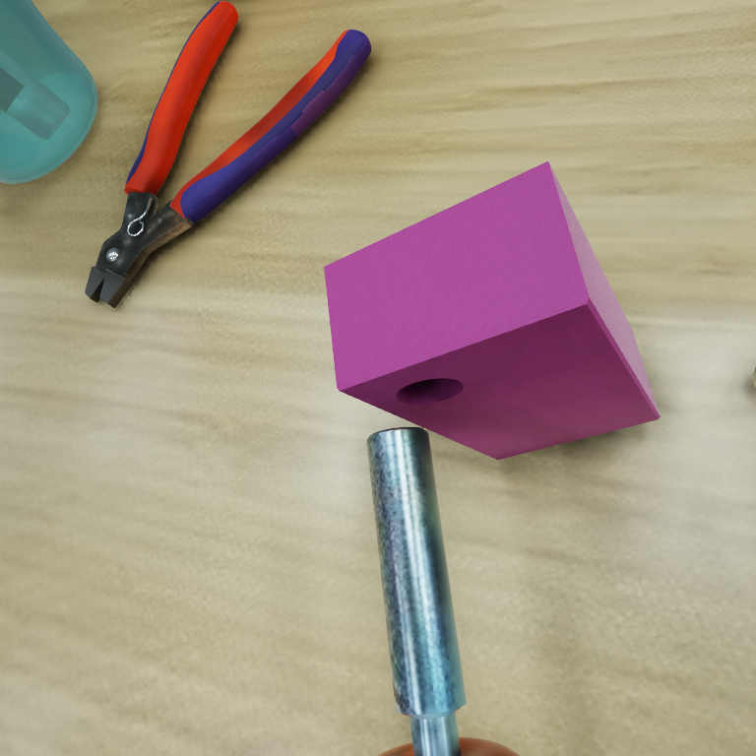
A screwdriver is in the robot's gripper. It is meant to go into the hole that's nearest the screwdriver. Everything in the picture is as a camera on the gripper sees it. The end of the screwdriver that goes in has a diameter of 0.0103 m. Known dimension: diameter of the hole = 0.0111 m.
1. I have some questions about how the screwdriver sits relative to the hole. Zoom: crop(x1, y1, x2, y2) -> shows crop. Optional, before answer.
crop(240, 350, 620, 730)
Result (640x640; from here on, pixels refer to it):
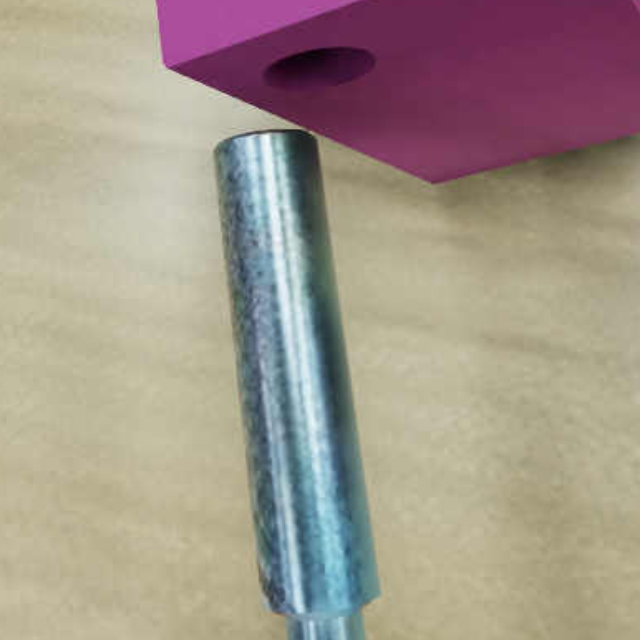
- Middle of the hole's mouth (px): [319, 69]
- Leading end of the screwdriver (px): [264, 141]
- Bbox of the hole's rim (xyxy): [262, 46, 376, 90]
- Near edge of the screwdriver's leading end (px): [260, 129]
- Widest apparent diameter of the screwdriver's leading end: 105 px
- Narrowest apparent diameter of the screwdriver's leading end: 23 px
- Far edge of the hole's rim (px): [320, 88]
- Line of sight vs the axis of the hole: 69.8 deg
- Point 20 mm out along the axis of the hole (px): [354, 278]
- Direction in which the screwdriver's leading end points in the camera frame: [-0.11, -0.94, 0.31]
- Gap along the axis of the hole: 5.3 mm
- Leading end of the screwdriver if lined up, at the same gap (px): [327, 121]
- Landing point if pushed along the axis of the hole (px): [256, 90]
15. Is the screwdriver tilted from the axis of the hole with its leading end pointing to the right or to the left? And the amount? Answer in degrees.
Right, 1.1 deg
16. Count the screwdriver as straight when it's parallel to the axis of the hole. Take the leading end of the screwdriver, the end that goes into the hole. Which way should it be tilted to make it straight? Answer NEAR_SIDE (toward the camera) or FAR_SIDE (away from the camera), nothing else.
FAR_SIDE
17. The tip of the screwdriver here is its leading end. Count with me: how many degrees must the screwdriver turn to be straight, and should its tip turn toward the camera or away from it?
3.9 degrees, away from the camera.
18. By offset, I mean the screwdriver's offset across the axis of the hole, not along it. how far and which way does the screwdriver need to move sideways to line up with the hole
6.3 mm right
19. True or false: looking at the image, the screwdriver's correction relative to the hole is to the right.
True
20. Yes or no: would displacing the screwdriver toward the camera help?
Yes
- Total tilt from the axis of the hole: 4.0 deg
